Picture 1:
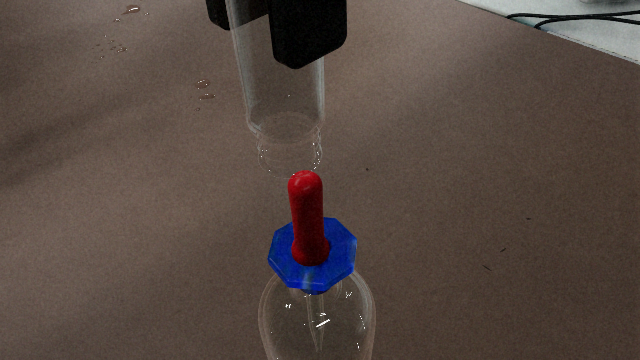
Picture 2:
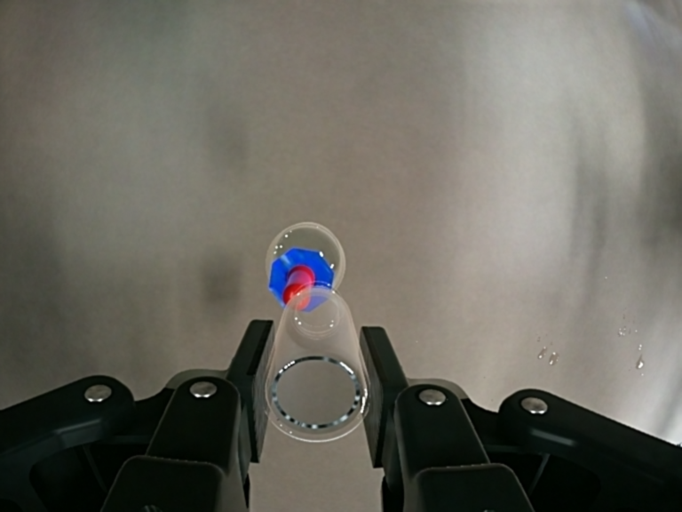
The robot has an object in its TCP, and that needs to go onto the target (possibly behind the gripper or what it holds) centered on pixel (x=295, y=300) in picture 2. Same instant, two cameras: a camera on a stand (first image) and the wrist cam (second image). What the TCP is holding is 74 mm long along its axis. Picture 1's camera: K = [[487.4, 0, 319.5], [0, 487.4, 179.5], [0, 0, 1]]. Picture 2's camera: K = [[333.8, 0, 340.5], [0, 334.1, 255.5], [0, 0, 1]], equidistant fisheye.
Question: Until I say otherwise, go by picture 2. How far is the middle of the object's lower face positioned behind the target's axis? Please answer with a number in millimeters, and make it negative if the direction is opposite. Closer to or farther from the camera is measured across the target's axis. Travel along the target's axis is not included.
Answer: +1
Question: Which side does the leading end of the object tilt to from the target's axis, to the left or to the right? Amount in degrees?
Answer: 0°
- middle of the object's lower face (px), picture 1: [290, 157]
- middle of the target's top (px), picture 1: [304, 176]
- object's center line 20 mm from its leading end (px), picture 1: [285, 112]
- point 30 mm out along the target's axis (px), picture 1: [298, 106]
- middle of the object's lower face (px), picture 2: [317, 306]
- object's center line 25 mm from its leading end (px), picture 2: [316, 327]
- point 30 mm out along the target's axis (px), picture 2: [289, 323]
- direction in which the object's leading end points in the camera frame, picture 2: [-0.06, -0.16, 0.99]
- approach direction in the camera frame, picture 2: [-0.06, -0.16, 0.99]
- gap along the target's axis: 1 mm
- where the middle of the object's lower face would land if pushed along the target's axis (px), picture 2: [317, 305]
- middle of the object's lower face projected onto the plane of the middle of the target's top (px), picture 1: [290, 160]
